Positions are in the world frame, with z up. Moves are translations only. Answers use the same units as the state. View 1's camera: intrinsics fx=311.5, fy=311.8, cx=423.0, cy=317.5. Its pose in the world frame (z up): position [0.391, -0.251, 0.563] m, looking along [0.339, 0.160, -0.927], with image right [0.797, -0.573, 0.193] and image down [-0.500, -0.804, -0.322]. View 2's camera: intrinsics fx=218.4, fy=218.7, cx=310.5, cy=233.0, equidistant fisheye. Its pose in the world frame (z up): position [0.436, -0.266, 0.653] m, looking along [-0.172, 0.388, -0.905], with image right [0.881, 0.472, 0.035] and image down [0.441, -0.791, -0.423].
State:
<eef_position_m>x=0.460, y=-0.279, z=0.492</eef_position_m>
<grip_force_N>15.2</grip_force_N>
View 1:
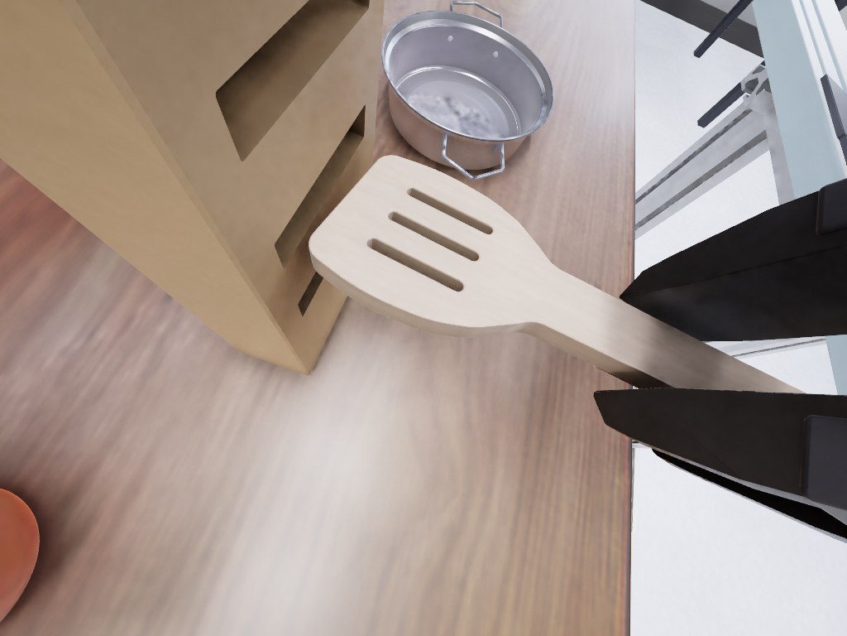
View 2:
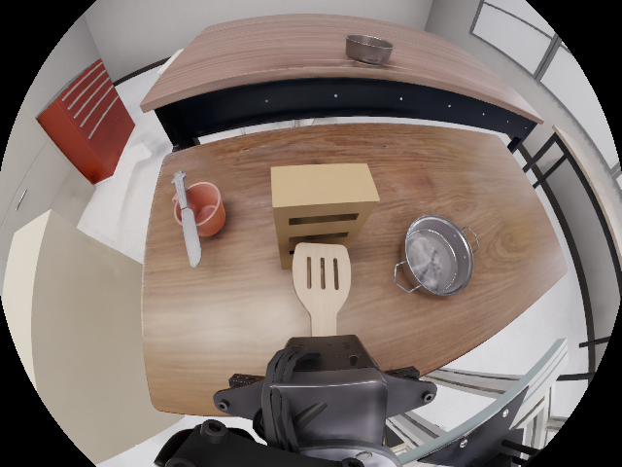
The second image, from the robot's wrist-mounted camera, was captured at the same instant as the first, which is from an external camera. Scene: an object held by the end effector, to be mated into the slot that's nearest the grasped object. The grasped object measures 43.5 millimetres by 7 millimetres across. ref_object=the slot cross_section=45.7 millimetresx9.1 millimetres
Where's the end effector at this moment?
x=0.460, y=-0.279, z=0.492
